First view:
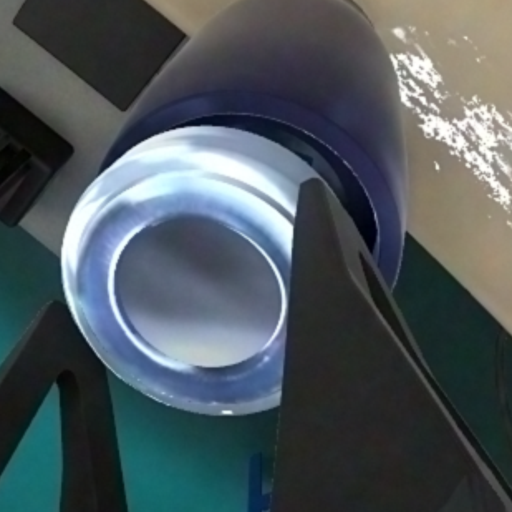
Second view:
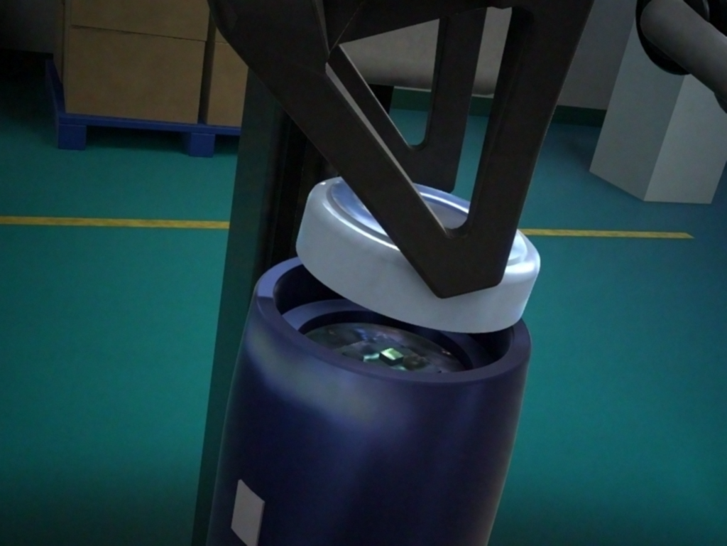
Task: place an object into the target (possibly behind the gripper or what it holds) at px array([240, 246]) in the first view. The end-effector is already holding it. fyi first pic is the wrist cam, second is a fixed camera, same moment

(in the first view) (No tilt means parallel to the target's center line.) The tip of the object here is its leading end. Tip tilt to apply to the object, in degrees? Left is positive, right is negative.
+4°
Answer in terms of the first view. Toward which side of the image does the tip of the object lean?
Right
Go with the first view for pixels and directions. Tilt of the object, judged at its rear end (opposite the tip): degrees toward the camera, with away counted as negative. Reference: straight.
4°
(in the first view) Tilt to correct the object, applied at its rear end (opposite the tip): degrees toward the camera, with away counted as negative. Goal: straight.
-4°
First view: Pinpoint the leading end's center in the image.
(215, 263)
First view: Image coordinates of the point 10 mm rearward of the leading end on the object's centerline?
(203, 286)
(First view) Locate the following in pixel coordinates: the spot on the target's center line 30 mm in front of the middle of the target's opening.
(212, 326)
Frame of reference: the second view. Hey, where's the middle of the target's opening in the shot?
(394, 307)
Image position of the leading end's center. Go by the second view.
(410, 271)
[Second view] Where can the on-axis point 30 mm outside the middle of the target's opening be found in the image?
(417, 197)
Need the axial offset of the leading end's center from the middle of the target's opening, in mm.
9.5
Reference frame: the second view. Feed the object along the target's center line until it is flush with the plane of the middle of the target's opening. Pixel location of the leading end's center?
(403, 304)
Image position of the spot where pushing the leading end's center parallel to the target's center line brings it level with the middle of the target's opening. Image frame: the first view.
(224, 241)
